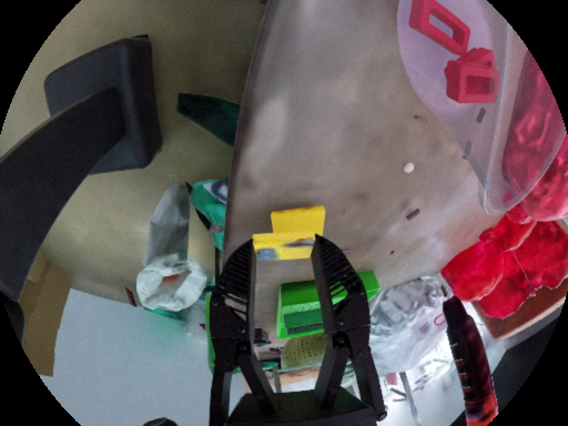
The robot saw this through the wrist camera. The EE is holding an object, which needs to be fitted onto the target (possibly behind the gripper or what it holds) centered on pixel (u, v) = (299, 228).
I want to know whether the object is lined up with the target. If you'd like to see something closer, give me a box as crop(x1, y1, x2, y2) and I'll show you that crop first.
crop(180, 190, 320, 330)
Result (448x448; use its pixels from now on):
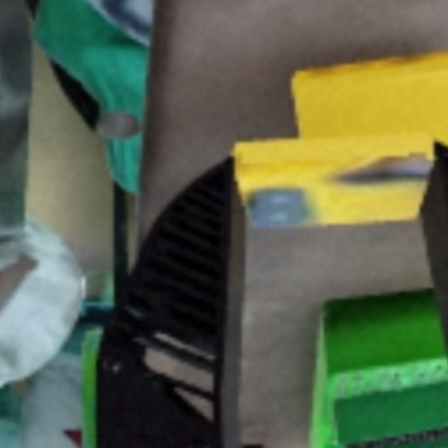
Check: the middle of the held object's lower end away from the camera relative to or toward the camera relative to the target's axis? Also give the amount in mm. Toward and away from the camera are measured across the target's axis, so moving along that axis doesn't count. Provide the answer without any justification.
toward, 5.5 mm
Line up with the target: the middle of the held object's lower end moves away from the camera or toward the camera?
away
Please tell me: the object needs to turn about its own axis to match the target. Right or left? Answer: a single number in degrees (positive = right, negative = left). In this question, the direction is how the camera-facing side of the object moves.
-2.4
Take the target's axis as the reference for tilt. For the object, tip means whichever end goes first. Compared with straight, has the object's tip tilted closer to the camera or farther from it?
Closer to the camera.
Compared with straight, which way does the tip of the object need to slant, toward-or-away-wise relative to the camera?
Away from the camera
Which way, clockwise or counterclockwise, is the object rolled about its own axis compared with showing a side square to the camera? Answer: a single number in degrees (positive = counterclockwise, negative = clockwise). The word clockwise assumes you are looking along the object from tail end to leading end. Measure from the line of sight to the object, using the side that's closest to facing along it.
-1.6
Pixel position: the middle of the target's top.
[383, 125]
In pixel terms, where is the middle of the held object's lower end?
[332, 170]
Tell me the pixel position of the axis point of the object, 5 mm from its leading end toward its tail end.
[334, 190]
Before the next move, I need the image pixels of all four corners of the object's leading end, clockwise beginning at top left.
[232, 139], [431, 128], [414, 194], [250, 203]
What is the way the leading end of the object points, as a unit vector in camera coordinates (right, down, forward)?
[-0.06, -0.82, 0.57]
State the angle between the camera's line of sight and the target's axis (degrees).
51.2°
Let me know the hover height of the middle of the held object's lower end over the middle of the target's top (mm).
13.8 mm
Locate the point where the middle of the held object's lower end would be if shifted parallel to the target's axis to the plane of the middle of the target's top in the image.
[324, 122]
